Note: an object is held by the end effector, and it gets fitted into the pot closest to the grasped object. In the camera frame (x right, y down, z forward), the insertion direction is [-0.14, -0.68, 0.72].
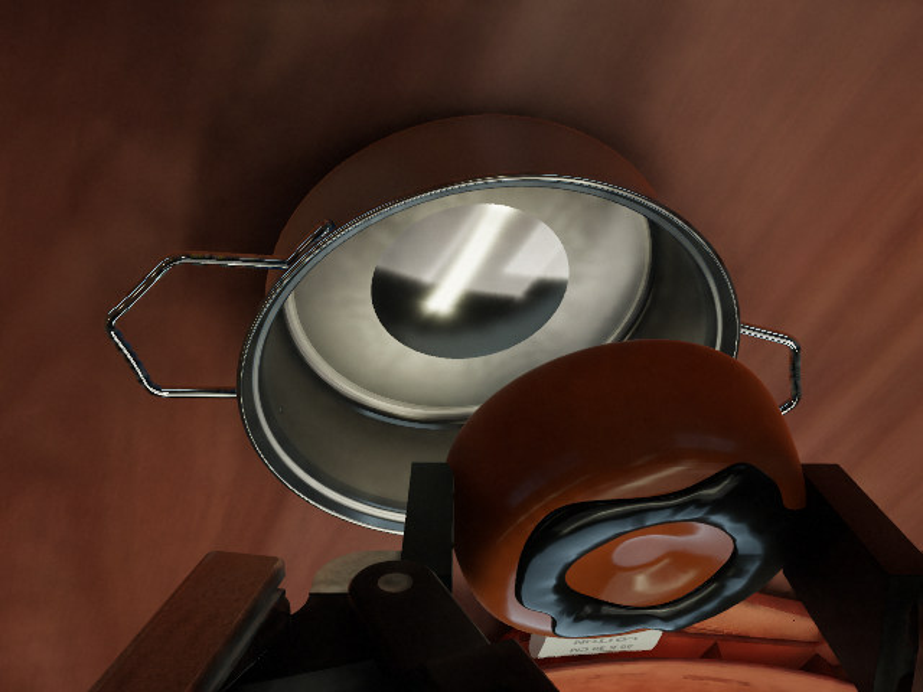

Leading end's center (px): (602, 443)
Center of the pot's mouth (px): (494, 388)
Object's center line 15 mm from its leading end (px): (625, 513)
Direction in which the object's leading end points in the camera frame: [-0.16, -0.73, 0.67]

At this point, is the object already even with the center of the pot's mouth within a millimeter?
No
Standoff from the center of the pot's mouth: 20 mm
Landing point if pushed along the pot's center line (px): (577, 364)

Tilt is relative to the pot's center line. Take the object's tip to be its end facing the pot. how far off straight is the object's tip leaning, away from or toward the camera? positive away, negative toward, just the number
-4°

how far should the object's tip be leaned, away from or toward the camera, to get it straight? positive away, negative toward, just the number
+4°

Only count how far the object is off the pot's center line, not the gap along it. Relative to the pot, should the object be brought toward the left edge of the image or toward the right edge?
It should be brought toward the left edge.

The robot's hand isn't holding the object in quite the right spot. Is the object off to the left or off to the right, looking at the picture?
It's off to the right.
